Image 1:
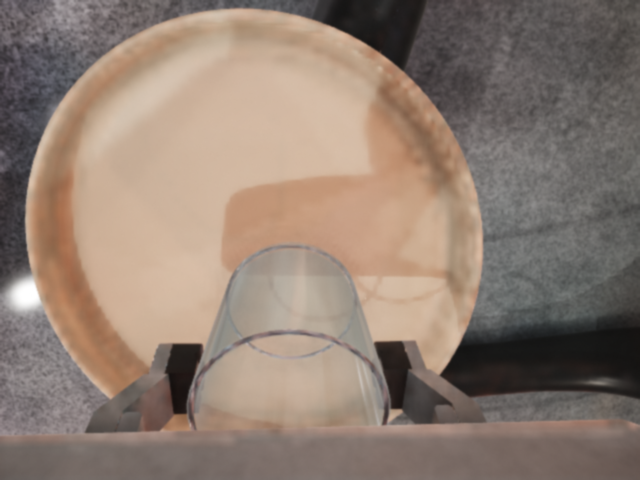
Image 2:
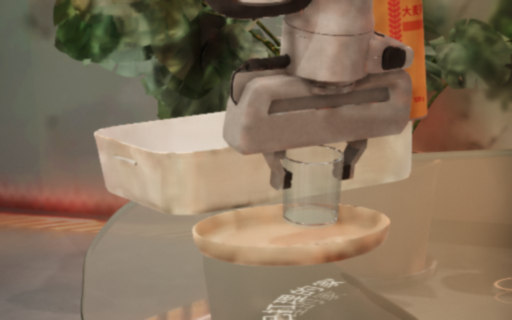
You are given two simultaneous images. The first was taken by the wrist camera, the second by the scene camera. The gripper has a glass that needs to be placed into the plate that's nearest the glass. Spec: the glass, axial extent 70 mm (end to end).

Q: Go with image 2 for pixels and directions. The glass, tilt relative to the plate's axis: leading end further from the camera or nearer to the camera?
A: further

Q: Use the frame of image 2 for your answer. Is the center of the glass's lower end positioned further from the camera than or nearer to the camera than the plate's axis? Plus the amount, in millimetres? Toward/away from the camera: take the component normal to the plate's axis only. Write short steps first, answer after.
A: Image 2: leading end at (310, 219), plate at (290, 224)
Image 1: leading end at (291, 299), plate at (260, 258)
Let g be the gap along the axis, d the offset away from image 2's camera, and s the offset to the right in image 2
s ≈ 20.5 mm
In image 2 it looks 3.4 mm out along the axis: 0.97 g + 0.22 d = 3.4
In image 1 it looks 13.9 mm out along the axis: 0.28 g - 0.91 d + 0.31 s = 13.9
Solving: g = 5.0 mm, d = -6.7 mm
=> 6.7 mm nearer

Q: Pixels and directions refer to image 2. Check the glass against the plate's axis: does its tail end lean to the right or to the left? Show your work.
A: Leading end at (310, 219)
50 mm back along its center line: (312, 173)
If it were straight, that would be at (307, 171)
The difference has a component of 4.3 px to the right
At about 1.0 px/mm, that's 4.3 / 1.0 = 4.3 mm
Its tail end leans asin(4.3 / 50) = 5° that way, so its leading end points to the left
=> right

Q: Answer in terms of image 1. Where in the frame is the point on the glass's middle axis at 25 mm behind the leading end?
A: (291, 331)

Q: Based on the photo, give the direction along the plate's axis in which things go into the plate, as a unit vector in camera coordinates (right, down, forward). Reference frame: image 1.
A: [-0.05, -0.24, 0.97]

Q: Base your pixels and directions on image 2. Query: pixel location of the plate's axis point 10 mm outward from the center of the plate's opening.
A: (289, 214)

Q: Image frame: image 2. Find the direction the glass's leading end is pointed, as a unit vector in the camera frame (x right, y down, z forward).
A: [-0.03, 0.95, 0.32]

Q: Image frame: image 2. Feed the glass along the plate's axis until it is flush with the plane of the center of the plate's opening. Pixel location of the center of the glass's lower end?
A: (310, 224)

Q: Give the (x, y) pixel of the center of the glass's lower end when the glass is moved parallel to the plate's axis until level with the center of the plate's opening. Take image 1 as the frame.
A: (291, 295)
